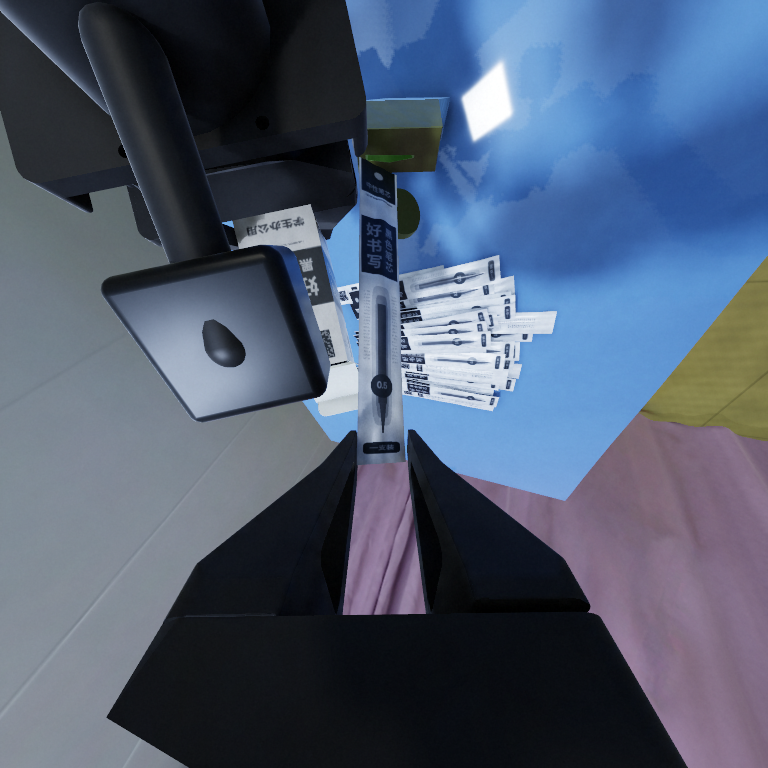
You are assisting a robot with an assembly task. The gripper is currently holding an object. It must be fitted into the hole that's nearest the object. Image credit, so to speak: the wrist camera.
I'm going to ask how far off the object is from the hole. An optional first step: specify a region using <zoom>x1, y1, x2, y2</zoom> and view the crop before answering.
<zoom>300, 130, 470, 300</zoom>
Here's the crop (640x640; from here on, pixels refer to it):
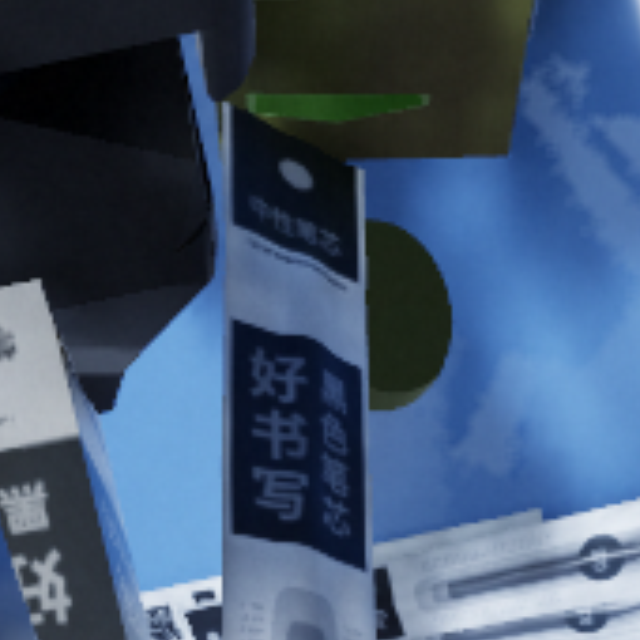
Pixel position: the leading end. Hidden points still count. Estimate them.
[295, 137]
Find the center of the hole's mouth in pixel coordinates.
[338, 108]
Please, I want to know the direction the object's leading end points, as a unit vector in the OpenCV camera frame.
[-0.01, -0.98, 0.21]
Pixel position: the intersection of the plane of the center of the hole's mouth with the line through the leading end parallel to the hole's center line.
[294, 109]
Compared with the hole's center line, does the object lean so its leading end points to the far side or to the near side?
near side
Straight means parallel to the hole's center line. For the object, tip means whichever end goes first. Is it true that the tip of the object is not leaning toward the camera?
No
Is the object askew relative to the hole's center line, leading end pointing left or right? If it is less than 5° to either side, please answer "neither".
neither
